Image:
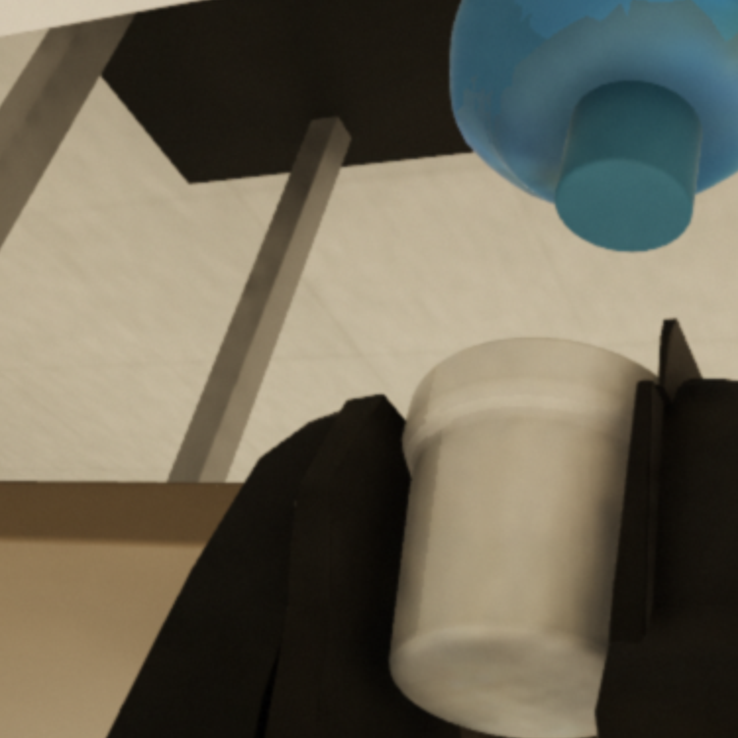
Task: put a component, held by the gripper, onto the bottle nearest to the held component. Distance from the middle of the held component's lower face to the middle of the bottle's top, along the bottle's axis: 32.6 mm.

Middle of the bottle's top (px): (622, 210)
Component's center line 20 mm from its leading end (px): (522, 640)
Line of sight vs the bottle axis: 49 deg
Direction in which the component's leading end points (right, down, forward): [0.11, -0.74, 0.66]
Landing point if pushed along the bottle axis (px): (600, 159)
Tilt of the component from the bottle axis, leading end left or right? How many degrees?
Left, 2 deg
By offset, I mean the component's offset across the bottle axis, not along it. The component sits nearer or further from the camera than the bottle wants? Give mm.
Nearer, 7 mm.
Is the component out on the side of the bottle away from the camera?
No
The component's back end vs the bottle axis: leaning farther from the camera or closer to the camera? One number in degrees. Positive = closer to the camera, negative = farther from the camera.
+8
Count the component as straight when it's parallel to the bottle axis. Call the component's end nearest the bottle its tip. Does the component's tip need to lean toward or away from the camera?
It needs to lean toward the camera.
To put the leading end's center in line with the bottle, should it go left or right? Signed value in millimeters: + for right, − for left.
+3
